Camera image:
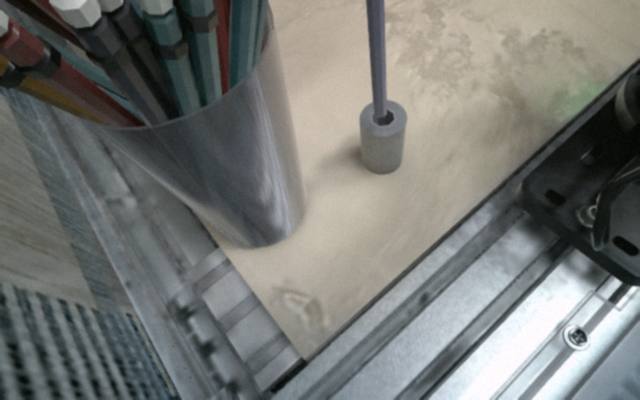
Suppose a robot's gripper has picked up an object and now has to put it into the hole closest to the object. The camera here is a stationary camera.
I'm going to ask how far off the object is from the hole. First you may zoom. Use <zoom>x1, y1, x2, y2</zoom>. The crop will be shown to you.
<zoom>310, 50, 420, 160</zoom>
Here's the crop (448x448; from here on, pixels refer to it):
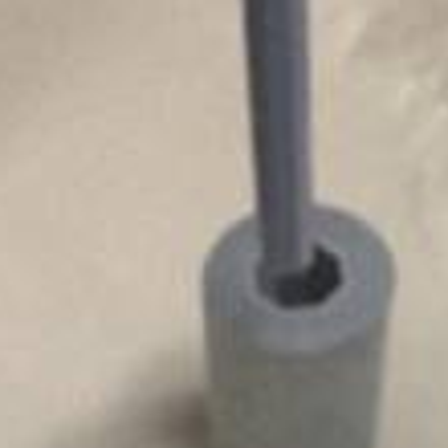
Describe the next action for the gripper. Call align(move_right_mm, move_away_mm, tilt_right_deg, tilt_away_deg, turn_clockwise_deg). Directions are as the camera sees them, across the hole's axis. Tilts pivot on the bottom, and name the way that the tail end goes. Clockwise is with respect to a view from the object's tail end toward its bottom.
align(1.6, 11.1, 3, -3, 0)
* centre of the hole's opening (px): [297, 274]
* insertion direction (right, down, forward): [0.13, 0.47, 0.87]
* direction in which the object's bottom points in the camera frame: [0.17, 0.51, 0.84]
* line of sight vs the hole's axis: 40°
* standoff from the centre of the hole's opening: 0.0158 m
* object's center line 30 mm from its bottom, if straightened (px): [289, 76]
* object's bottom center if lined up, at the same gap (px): [300, 194]
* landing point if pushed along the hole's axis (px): [284, 338]
